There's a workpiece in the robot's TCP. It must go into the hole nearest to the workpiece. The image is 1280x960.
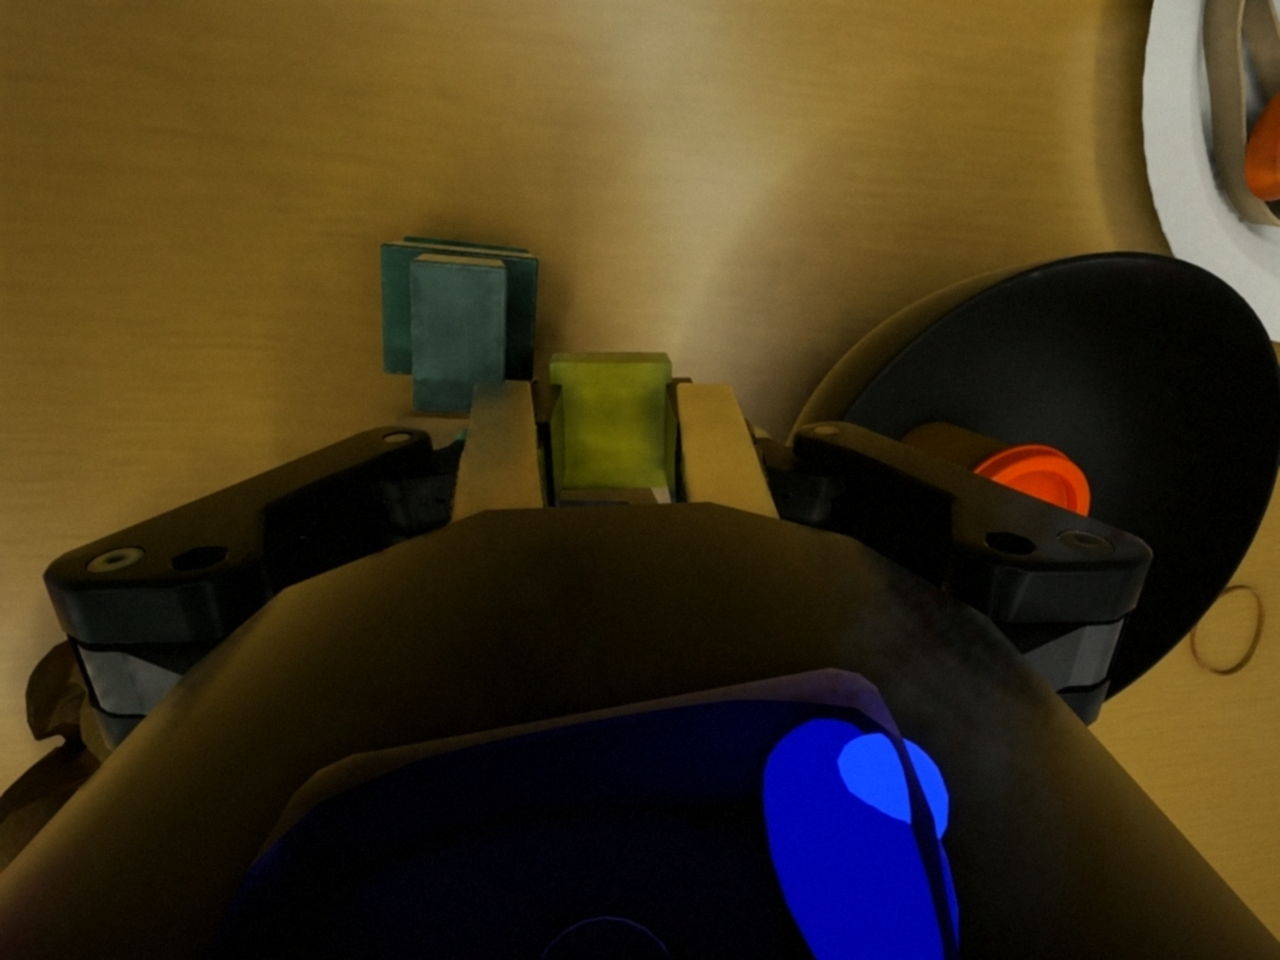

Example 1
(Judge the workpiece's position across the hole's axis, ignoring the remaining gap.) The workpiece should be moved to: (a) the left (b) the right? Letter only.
a
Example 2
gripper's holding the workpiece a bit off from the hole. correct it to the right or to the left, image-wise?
to the left
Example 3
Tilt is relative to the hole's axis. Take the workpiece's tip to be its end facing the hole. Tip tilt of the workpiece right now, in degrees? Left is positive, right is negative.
-5°
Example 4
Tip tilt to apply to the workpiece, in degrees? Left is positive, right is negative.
+5°
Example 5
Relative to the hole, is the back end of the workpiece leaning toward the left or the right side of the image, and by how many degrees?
Toward the left side, 5 degrees
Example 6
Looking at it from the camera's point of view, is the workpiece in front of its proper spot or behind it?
behind
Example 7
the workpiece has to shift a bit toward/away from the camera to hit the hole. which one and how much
toward, 10.2 mm
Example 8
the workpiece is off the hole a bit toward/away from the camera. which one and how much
away, 10.2 mm
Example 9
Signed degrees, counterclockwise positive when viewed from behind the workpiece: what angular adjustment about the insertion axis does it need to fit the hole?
+8
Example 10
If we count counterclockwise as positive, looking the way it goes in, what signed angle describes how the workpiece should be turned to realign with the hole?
8°
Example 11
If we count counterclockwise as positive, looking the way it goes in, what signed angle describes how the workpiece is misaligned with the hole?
-8°
